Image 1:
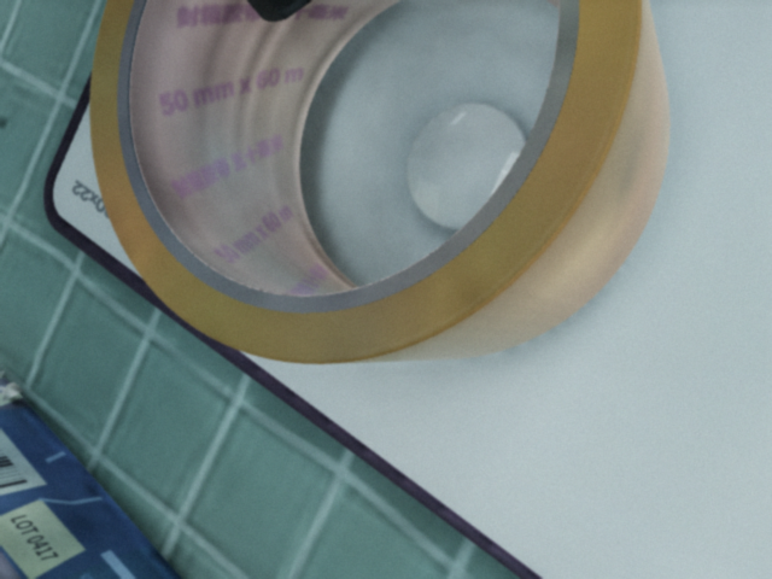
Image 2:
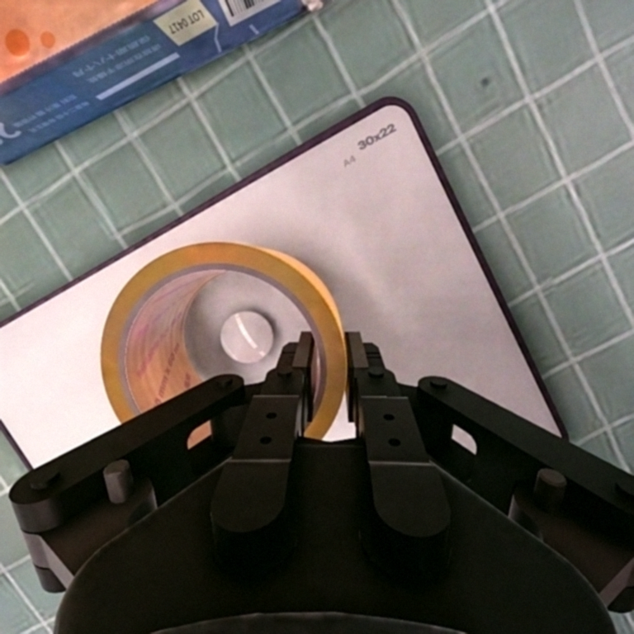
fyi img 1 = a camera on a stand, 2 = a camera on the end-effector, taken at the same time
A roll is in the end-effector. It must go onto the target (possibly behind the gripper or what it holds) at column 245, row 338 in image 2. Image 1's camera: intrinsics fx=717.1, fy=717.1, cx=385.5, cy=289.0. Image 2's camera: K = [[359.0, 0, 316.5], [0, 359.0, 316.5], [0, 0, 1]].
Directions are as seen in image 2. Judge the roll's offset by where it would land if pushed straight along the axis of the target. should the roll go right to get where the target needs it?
no
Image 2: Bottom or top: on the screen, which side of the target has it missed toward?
top
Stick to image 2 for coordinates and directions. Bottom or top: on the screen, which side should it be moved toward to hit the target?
bottom
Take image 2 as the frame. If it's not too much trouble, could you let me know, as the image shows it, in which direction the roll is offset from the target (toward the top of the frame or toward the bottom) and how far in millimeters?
Toward the top of the frame, 0.9 mm
